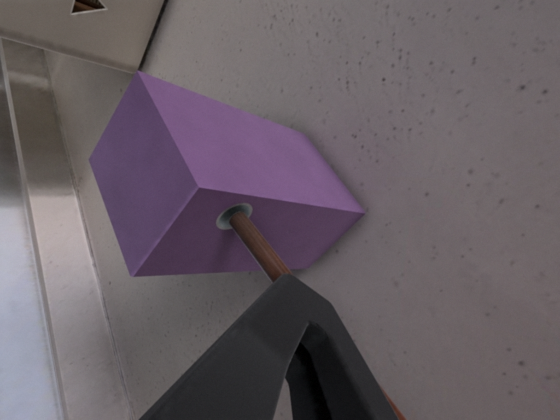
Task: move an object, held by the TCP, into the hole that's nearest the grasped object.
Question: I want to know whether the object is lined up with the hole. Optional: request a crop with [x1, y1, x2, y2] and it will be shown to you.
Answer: [180, 180, 280, 280]
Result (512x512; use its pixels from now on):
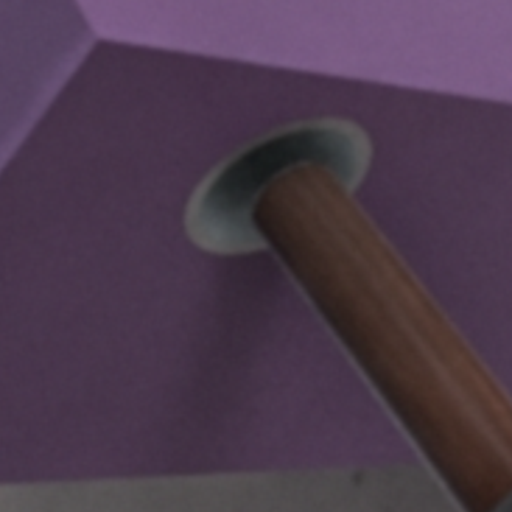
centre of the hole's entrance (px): (279, 187)
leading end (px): (283, 186)
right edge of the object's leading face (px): (322, 158)
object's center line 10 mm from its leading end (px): (398, 338)
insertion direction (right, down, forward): [-0.47, -0.74, 0.48]
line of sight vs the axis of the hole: 59°
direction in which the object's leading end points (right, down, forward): [-0.60, -0.74, 0.32]
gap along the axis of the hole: 0.5 mm
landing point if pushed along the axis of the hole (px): (278, 178)
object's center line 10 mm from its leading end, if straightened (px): (370, 342)
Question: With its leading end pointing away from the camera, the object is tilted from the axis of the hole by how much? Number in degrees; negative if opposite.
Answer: -9
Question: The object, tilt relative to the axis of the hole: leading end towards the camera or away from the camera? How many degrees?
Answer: 9° towards
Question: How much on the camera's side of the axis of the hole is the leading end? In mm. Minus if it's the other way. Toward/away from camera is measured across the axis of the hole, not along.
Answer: 0.8
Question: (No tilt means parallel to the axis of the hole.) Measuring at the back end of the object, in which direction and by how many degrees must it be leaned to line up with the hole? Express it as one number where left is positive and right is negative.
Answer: +7°
